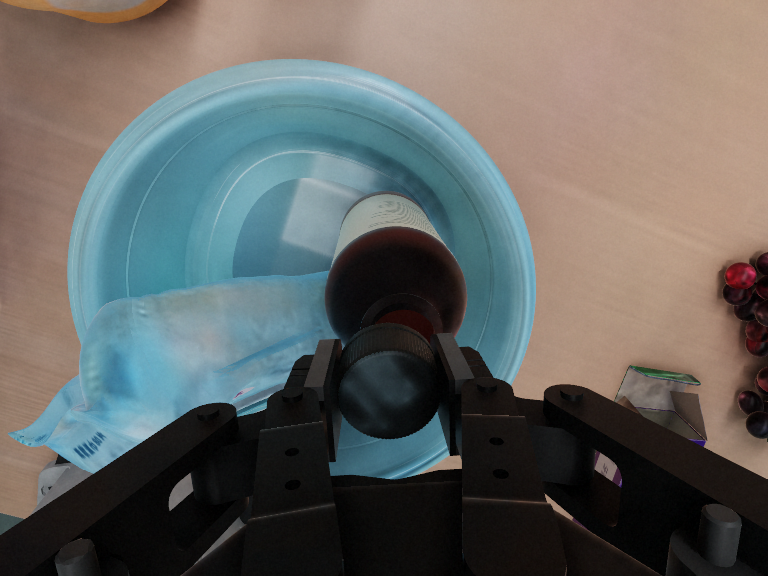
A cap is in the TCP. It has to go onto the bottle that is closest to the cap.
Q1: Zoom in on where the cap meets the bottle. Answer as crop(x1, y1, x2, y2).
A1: crop(300, 240, 530, 470)
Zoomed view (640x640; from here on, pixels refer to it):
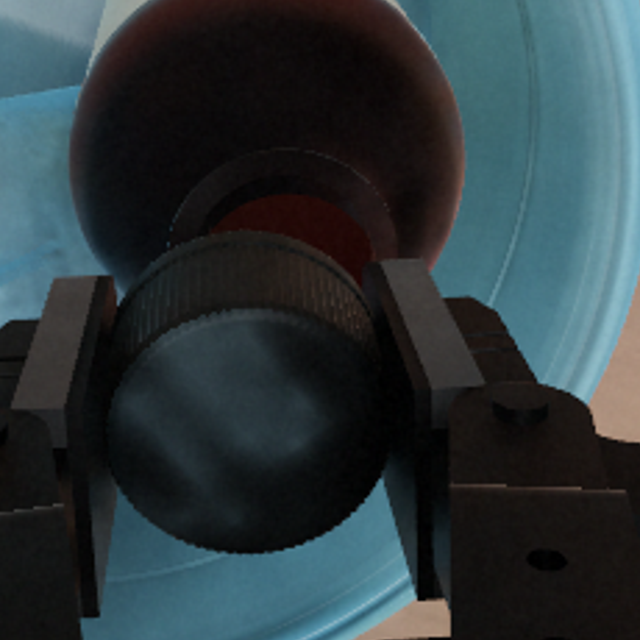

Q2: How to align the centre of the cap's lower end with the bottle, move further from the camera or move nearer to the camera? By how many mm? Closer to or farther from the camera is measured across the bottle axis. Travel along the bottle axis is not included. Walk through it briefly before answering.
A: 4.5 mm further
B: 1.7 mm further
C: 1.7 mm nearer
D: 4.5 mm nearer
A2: Leading end at [243, 353], bottle at [282, 258]
Gap along the axis ≈ 33.7 mm
Pushed straight on, it lands at [234, 234]
Its miss has a component of 29.5 px nearer to the camera
Scale that way ≈ 6.61 px/mm
Offset = 29.5 / 6.61 = 4.5 mm
Answer: A
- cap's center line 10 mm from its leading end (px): [246, 399]
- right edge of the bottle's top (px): [398, 245]
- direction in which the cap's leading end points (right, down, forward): [-0.02, -0.34, 0.94]
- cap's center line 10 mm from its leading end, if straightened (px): [247, 399]
